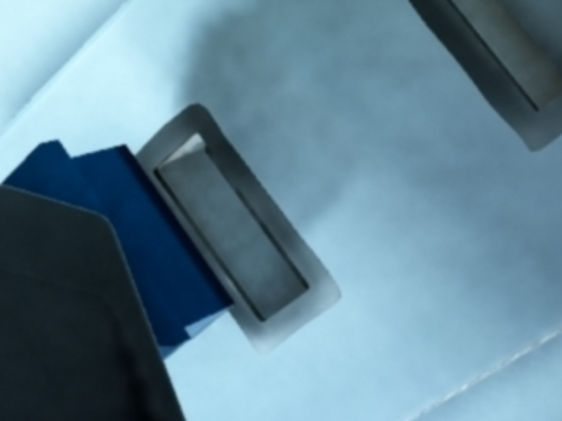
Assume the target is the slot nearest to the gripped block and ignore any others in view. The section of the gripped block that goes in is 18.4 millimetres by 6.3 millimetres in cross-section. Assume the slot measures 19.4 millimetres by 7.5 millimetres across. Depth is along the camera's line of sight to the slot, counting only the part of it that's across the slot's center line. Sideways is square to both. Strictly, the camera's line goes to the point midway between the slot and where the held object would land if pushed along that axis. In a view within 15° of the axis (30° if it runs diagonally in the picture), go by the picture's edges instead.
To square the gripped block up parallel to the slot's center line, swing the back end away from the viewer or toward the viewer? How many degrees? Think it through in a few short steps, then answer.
Leading end at (159, 240)
10 mm back along its center line: (92, 264)
If it were straight, that would be at (98, 271)
The difference has a component of 3.0 px away from the viewer
At about 8.75 px/mm, that's 3.0 / 8.75 = 0.3 mm
Its back end leans asin(0.3 / 10) = 2° that way, so its leading end points toward the viewer
Answer: Toward, 2 degrees
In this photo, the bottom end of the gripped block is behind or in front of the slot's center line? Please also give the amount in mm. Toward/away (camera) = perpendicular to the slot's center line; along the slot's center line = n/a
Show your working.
Leading end at (159, 240), slot at (228, 227)
Gap along the axis ≈ 11.3 mm
Pushed straight in, it lands at (218, 209)
Its miss has a component of 1.0 px away from the viewer
Scale that way ≈ 8.24 px/mm
Offset = 1.0 / 8.24 = 0.1 mm
Answer: Behind, 0.1 mm
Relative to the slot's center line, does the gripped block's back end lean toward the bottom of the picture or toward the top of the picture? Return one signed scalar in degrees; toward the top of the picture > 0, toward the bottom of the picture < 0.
5
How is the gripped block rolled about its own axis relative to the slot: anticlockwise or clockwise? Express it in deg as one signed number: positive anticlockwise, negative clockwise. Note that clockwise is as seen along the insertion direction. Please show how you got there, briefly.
Across its leading end, its midline runs from (106, 162) to (214, 321)
Matched to the slot, that would run from (108, 160) to (211, 323)
So it's rolled about 2° anticlockwise
Answer: 2
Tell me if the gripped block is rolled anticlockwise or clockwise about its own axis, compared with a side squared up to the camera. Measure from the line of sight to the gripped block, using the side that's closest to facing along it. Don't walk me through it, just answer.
Anticlockwise
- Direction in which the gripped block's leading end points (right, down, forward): [0.63, -0.15, 0.76]
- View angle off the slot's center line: 34 degrees
